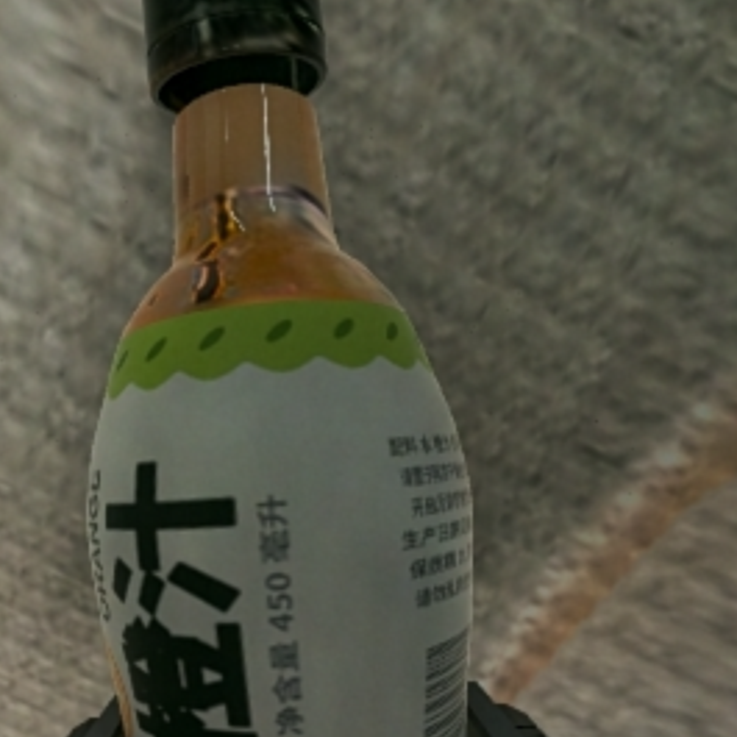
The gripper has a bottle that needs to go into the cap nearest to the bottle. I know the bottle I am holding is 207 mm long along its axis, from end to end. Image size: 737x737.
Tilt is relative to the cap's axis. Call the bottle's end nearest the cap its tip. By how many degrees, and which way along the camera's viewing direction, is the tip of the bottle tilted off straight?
12° away from the camera
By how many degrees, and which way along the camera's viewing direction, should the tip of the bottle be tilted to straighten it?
12° toward the camera
